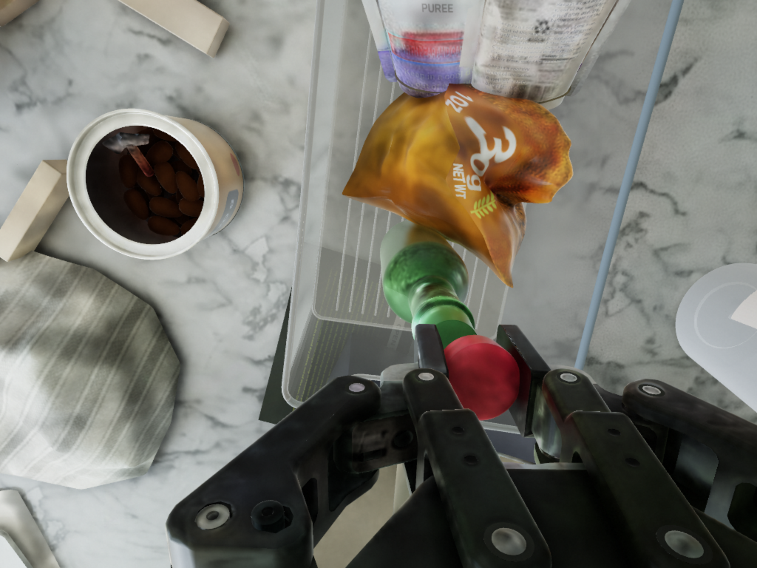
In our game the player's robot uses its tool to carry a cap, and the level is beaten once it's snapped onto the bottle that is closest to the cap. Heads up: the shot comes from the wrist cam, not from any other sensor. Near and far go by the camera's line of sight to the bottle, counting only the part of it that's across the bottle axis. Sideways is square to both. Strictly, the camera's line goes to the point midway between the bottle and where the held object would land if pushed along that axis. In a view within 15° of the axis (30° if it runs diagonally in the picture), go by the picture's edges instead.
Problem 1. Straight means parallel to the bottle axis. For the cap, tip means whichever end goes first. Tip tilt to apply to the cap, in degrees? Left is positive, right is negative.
-5°
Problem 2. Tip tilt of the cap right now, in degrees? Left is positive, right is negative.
+5°
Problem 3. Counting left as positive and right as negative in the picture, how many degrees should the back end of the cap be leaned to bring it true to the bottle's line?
5°
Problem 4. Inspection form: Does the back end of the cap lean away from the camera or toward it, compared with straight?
The back end leans 9° toward the camera.
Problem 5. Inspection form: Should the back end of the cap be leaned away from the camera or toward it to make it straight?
The back end should be leaned 9° away from the camera.
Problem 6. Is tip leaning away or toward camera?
away
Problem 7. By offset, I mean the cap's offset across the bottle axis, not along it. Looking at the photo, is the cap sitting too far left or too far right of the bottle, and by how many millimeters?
Too far right, 4 mm
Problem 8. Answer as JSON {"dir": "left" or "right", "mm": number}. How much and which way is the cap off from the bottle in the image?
{"dir": "right", "mm": 4}
